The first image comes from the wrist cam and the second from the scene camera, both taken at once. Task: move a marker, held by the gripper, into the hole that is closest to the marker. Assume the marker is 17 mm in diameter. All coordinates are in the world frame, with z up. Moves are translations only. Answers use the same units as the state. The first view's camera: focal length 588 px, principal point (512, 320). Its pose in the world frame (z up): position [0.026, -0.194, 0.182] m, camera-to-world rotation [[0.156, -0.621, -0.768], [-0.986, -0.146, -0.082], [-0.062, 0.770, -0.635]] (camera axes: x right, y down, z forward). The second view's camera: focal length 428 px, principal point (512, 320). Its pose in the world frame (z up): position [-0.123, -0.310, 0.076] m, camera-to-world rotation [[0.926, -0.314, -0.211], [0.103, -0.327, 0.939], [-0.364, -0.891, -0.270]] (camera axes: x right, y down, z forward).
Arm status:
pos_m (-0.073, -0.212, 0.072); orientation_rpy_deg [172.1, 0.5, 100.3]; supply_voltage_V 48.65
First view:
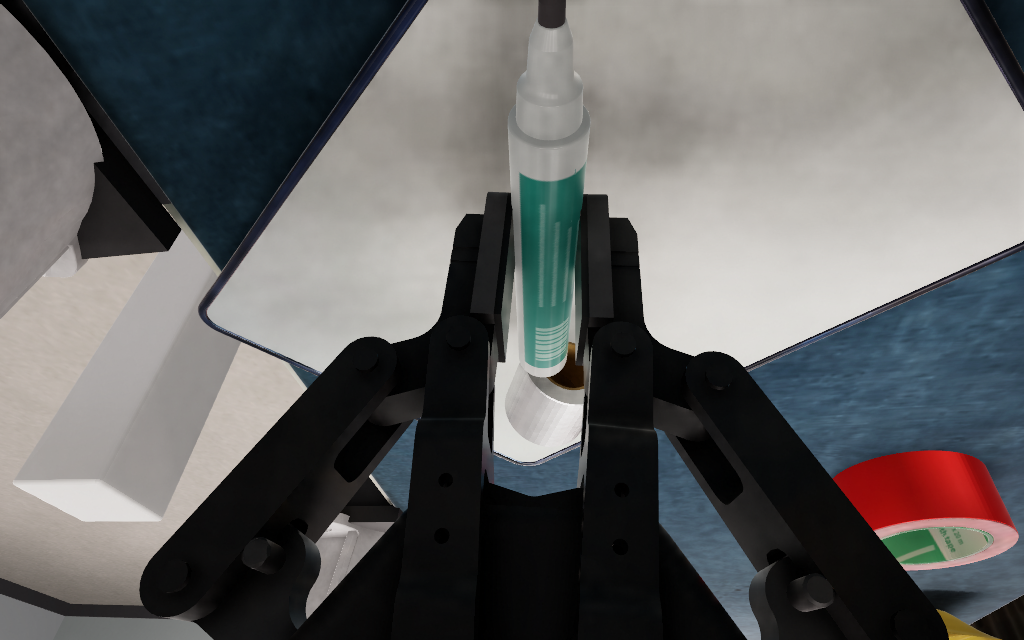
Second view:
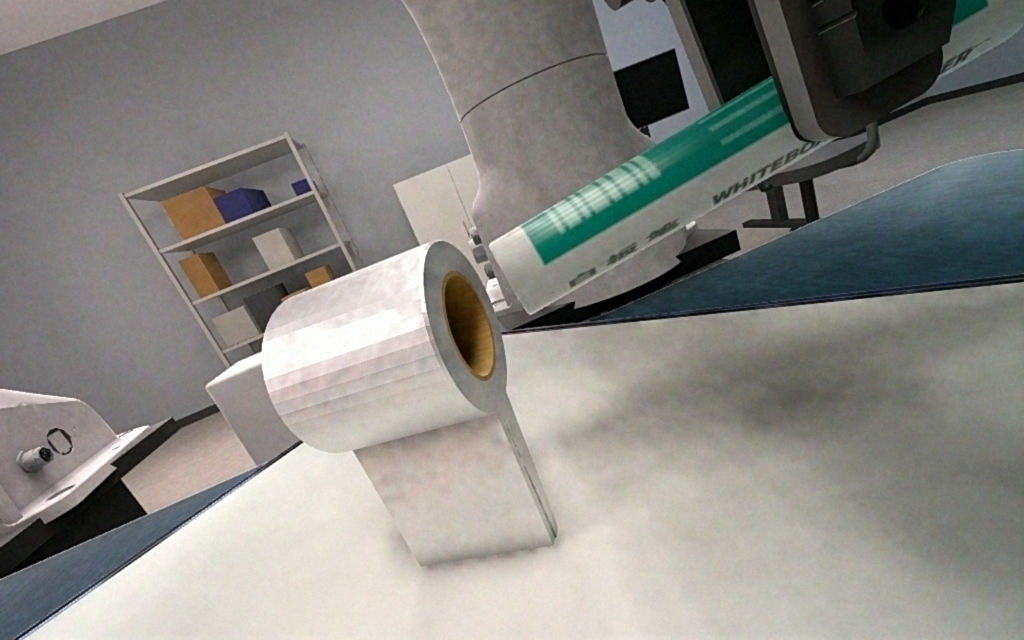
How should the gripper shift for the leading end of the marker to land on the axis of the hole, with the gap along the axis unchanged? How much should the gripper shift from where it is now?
(-0.001, -0.012, -0.003)

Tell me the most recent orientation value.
[172.1, 0.5, 100.3]
